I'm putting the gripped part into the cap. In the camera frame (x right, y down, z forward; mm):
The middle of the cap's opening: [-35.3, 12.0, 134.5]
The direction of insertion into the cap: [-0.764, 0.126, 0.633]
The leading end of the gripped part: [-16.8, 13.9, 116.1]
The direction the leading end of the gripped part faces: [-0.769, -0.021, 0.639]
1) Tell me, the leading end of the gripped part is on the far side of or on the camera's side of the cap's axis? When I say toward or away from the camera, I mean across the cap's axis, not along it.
Camera's side
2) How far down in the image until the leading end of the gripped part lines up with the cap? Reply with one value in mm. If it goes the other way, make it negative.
-5.2
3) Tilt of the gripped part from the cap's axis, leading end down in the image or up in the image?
Up
